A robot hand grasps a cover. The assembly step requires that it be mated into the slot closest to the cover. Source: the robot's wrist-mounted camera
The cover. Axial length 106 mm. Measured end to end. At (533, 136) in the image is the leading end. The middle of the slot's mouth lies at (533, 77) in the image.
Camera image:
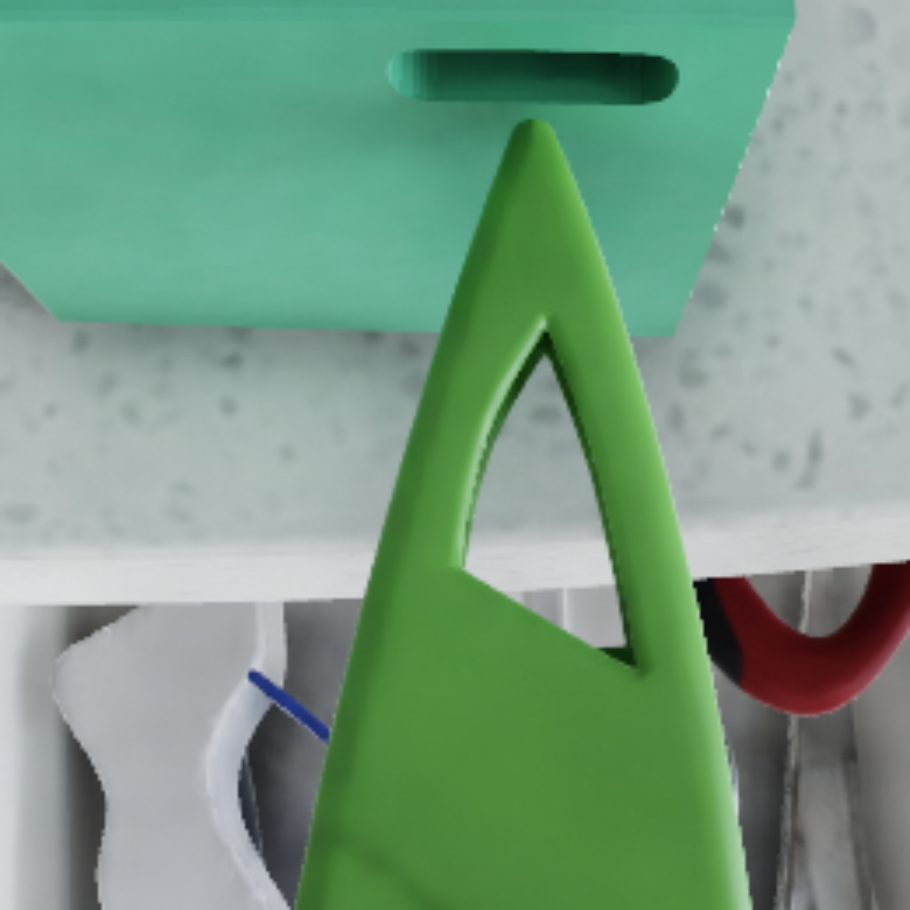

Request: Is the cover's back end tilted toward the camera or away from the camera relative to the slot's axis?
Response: Toward
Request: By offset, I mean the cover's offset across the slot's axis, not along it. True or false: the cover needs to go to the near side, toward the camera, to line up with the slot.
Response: True
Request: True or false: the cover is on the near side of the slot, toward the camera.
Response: False
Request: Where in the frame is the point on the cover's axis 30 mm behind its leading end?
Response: (518, 672)
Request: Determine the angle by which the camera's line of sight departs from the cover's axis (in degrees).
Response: 60°
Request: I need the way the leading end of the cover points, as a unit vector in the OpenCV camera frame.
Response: [0.06, -0.90, 0.44]
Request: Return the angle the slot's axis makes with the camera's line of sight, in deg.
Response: 64°
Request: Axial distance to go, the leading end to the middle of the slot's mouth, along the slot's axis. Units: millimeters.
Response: 1 mm
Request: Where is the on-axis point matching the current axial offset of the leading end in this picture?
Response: (533, 98)
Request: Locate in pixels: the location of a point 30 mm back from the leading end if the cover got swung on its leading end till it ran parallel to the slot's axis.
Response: (521, 679)
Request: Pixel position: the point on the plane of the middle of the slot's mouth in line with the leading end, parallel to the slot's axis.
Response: (534, 116)
